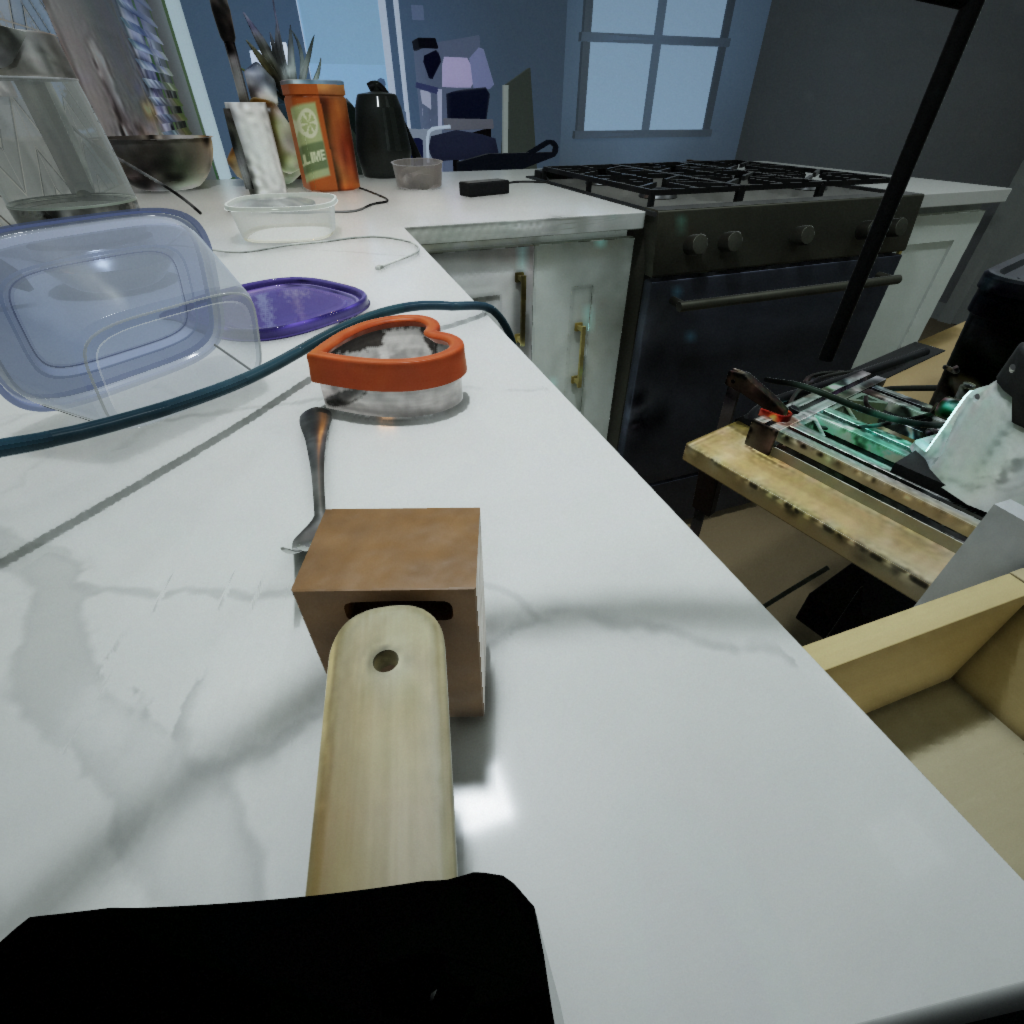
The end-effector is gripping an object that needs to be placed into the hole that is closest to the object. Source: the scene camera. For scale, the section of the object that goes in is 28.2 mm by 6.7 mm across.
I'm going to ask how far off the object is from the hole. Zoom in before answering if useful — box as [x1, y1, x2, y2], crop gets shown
[220, 450, 590, 820]
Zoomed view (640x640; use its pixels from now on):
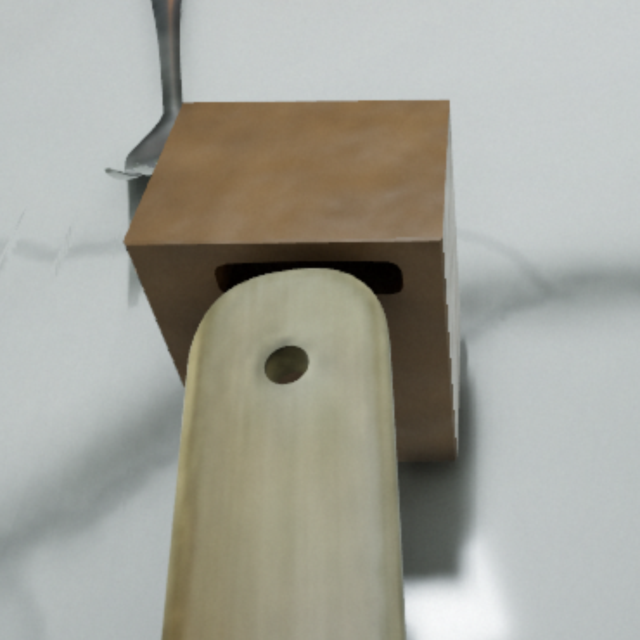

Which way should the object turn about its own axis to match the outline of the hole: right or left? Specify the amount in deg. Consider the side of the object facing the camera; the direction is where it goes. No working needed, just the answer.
0°

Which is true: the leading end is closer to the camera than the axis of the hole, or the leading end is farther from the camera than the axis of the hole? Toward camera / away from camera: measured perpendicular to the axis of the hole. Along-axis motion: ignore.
closer

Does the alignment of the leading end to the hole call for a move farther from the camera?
yes

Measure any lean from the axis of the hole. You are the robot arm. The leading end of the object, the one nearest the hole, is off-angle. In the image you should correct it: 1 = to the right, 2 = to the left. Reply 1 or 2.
1

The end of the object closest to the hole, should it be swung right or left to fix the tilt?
It should be swung right.
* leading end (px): (292, 277)
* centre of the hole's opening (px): (309, 278)
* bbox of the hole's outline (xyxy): [214, 261, 403, 296]
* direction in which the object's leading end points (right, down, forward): [-0.17, -0.64, 0.75]
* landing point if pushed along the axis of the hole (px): (295, 263)
